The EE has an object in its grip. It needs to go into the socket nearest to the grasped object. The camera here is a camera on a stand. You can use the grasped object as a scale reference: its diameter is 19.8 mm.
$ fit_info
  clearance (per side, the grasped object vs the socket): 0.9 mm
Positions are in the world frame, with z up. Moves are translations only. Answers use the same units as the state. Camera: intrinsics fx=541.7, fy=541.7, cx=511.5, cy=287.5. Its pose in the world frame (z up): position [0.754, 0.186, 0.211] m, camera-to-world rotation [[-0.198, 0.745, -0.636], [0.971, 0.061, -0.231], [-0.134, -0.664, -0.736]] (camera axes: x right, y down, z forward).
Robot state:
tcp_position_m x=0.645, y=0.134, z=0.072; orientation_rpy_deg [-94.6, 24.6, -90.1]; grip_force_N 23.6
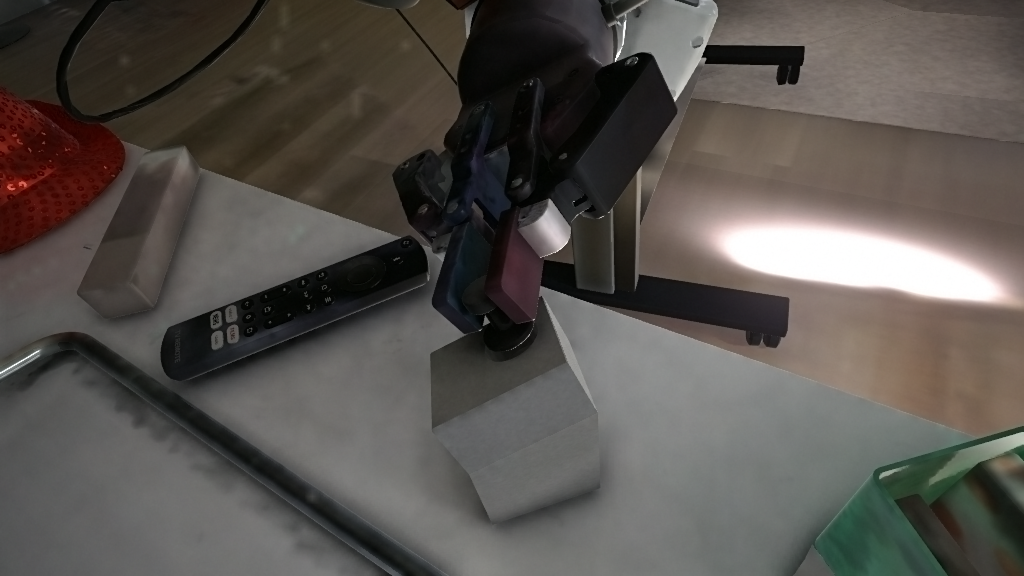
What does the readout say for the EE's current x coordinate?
0.645
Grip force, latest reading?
23.6 N
